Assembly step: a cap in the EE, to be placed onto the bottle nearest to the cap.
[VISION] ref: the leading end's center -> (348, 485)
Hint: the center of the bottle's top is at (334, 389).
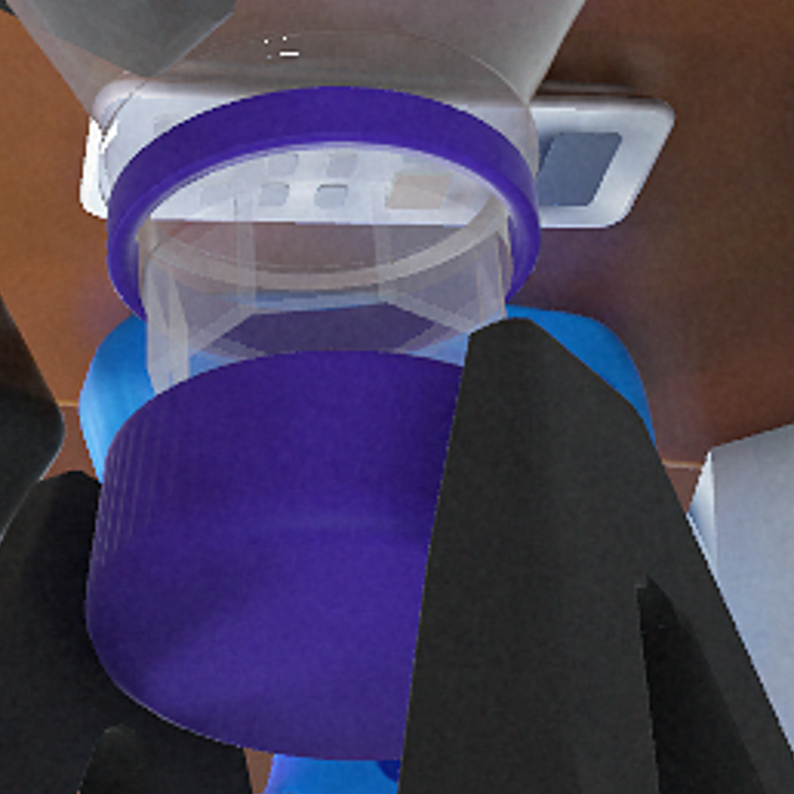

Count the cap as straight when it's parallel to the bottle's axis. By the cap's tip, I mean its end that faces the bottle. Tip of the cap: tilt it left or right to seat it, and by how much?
Left by 4°

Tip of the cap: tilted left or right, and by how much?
Right by 4°

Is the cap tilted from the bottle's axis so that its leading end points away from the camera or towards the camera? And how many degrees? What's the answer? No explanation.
away, 5 degrees

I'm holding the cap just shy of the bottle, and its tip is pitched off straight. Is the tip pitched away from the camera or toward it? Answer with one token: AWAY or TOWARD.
AWAY

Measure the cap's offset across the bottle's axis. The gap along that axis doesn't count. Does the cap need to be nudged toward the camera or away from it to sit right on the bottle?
Away from it

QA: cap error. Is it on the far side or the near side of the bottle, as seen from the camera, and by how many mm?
Near side, 4 mm
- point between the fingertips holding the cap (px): (325, 434)
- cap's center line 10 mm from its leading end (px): (345, 637)
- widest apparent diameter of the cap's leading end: 491 px
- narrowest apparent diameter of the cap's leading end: 258 px
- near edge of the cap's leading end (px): (340, 345)
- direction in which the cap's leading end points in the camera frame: [0.04, -0.75, 0.66]
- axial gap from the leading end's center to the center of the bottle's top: 0.009 m
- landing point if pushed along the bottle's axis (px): (339, 354)
